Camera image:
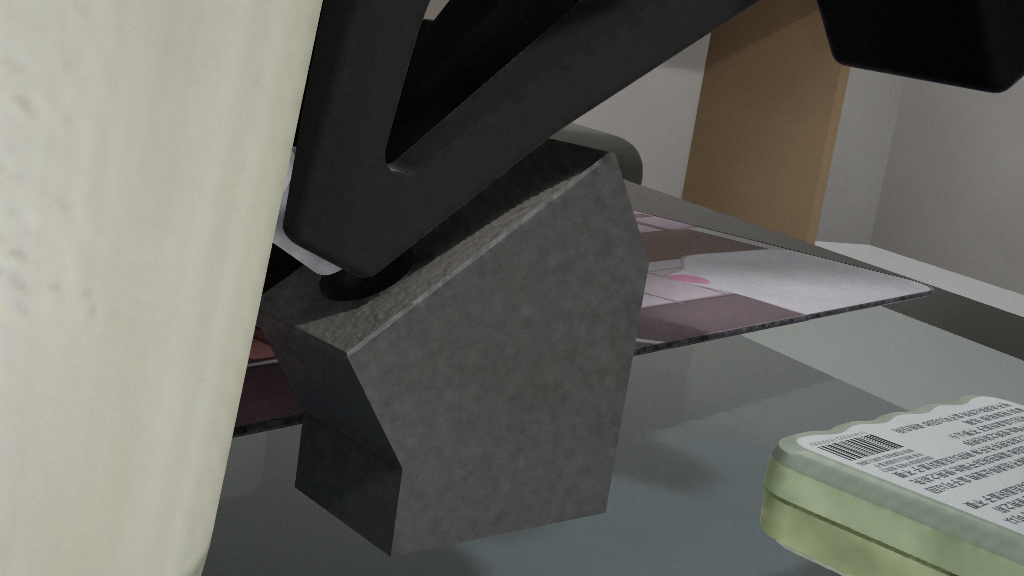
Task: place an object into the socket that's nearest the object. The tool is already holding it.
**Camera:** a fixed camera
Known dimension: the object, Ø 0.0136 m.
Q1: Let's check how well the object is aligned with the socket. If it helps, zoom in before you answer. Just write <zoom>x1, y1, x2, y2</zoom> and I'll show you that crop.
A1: <zoom>250, 100, 490, 340</zoom>
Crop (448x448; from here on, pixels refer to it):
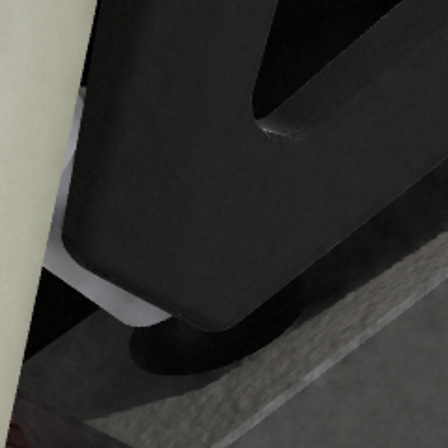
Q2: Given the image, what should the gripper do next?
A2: Tilt the object's back end 25° right and 9° farther from the camera, pivoting on its leading end. Shift the object 1 mm right and 2 mm farther from the camera. Then guide it straight in.
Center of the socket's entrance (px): (219,316)
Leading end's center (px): (172,250)
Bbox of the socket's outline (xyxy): [129, 260, 310, 375]
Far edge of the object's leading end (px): (147,209)
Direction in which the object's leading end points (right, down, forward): [0.62, 0.47, 0.63]
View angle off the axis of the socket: 62°
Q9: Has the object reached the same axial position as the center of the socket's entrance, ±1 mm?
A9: No
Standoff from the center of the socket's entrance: 8 mm
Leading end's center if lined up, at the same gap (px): (182,235)
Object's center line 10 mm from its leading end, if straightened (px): (120,140)
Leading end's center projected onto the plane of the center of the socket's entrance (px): (210,331)
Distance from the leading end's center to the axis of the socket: 2 mm
